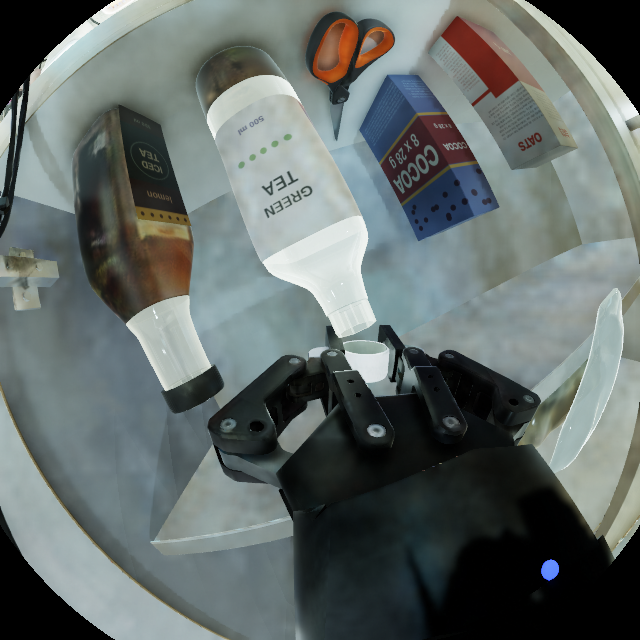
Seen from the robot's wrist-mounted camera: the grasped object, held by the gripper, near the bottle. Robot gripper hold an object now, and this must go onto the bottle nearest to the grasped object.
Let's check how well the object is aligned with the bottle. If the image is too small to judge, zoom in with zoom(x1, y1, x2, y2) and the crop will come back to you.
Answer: zoom(310, 300, 410, 400)
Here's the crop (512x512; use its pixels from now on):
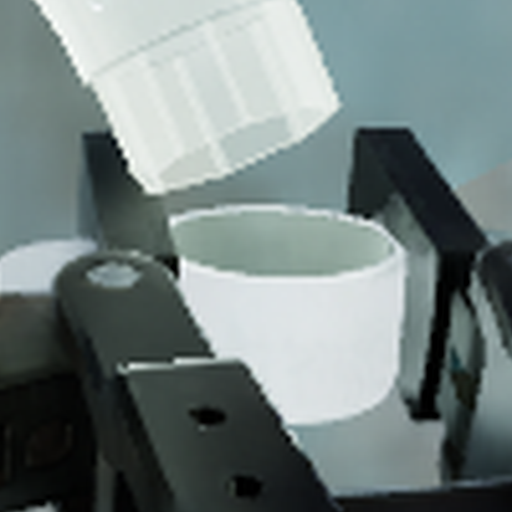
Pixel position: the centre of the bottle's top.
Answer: (237, 146)
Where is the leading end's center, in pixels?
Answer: (276, 241)
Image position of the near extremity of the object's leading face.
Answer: (290, 283)
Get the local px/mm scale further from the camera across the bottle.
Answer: 1.6
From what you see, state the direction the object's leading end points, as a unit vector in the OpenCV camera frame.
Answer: [0.00, -0.98, -0.19]
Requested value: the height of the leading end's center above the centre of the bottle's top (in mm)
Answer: 12.0 mm
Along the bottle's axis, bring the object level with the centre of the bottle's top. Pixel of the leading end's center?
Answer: (237, 146)
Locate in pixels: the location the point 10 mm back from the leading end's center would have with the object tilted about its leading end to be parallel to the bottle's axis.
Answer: (307, 317)
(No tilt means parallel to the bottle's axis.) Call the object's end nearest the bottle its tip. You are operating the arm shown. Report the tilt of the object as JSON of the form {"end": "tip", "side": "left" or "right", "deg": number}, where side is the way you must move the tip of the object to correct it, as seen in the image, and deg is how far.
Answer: {"end": "tip", "side": "left", "deg": 24}
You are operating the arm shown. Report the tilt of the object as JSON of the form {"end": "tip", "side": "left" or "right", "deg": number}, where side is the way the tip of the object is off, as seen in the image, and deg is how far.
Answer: {"end": "tip", "side": "right", "deg": 24}
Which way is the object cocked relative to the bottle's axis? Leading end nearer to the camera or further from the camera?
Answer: nearer
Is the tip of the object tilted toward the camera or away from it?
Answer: toward
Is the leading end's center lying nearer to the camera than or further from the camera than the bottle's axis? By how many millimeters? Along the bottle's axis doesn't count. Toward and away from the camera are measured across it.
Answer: Hard to tell from this view: somewhere between 11.0 mm nearer and 2.0 mm further. I'd look again from closer, or from another side.
